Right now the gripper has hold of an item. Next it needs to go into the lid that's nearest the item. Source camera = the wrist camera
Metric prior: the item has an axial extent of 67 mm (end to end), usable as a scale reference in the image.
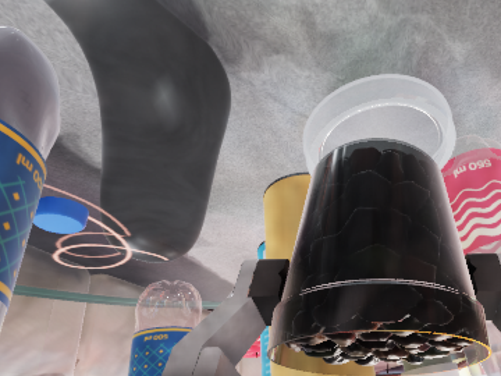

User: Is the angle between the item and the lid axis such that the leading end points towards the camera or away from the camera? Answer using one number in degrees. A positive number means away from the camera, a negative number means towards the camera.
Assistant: 4

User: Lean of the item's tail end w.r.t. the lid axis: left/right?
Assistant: Left

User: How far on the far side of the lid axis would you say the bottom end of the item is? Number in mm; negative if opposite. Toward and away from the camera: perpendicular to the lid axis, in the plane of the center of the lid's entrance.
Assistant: -14.8

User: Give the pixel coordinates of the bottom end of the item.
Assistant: [376, 185]

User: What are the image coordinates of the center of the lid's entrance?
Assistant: [382, 158]

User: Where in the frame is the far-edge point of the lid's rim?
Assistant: [389, 194]

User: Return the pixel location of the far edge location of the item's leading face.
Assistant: [384, 220]

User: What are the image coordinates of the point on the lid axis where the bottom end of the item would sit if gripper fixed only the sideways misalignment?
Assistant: [392, 202]

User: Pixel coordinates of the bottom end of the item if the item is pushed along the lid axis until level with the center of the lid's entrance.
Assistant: [366, 139]
